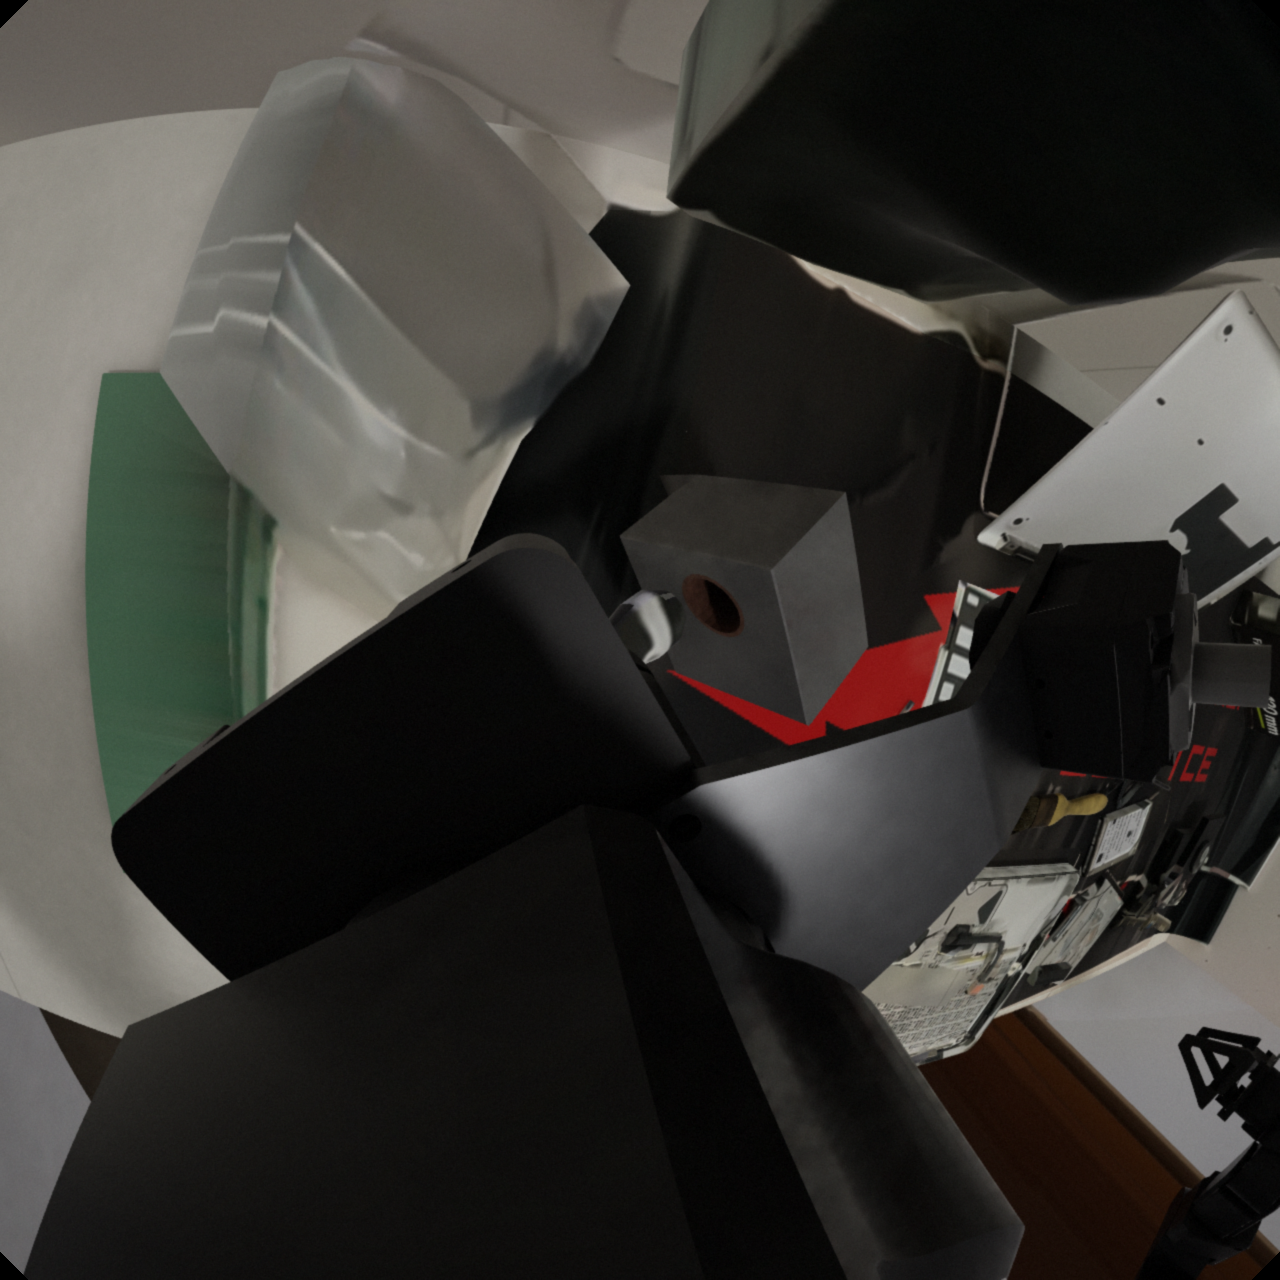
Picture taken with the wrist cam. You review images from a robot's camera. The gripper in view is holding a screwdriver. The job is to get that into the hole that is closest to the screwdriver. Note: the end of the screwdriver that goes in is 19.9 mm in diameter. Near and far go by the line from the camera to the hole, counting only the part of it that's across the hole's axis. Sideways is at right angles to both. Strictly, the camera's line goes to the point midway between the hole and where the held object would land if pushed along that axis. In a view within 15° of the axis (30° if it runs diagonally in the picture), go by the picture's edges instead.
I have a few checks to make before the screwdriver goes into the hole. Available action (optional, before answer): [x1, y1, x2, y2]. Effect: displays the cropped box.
[600, 470, 800, 670]
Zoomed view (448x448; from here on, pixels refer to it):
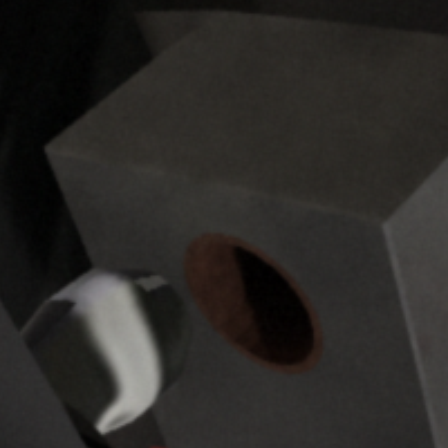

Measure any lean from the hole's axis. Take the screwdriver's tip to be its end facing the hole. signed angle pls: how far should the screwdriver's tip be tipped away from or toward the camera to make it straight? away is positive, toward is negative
-6°

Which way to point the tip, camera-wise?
Toward the camera.
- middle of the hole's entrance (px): (251, 305)
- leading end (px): (154, 310)
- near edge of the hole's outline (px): (283, 277)
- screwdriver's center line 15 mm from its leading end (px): (81, 366)
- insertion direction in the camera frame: [0.66, -0.62, 0.42]
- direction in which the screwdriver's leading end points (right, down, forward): [0.68, -0.53, 0.50]
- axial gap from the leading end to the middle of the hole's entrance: 12.5 mm
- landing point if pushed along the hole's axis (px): (209, 258)
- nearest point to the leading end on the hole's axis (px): (198, 358)
